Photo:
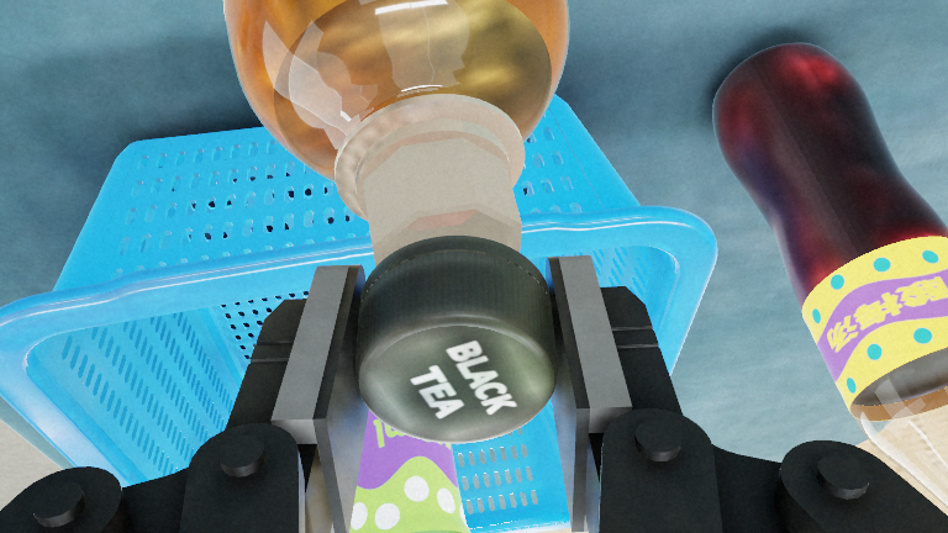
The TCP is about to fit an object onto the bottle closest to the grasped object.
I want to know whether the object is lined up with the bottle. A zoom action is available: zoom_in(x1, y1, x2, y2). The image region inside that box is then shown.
zoom_in(310, 160, 650, 500)
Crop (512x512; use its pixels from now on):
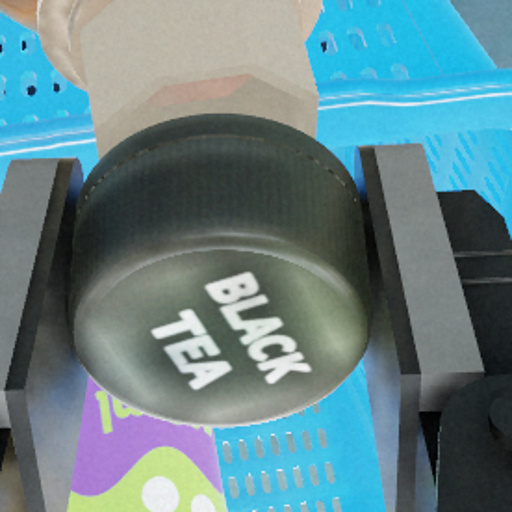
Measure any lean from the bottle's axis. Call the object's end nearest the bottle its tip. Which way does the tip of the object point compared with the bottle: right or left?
Right
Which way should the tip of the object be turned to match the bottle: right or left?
Left
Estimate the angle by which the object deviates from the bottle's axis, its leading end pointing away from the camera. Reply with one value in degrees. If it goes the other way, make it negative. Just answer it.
14.3
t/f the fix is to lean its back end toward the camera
false
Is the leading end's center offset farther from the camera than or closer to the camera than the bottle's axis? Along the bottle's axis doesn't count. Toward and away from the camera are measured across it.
farther
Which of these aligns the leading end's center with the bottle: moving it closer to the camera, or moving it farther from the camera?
closer
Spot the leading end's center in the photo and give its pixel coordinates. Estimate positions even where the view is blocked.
[219, 221]
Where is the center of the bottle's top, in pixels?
[209, 140]
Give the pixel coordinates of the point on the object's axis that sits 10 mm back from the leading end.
[220, 292]
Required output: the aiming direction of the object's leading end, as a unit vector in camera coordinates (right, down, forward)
[-0.03, -0.67, 0.75]
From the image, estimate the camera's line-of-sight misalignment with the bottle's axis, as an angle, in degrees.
54.5
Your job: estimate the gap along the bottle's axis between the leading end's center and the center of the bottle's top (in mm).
6.0
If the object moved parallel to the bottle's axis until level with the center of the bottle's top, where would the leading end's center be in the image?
[209, 174]
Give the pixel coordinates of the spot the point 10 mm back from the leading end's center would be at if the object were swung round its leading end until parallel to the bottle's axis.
[236, 304]
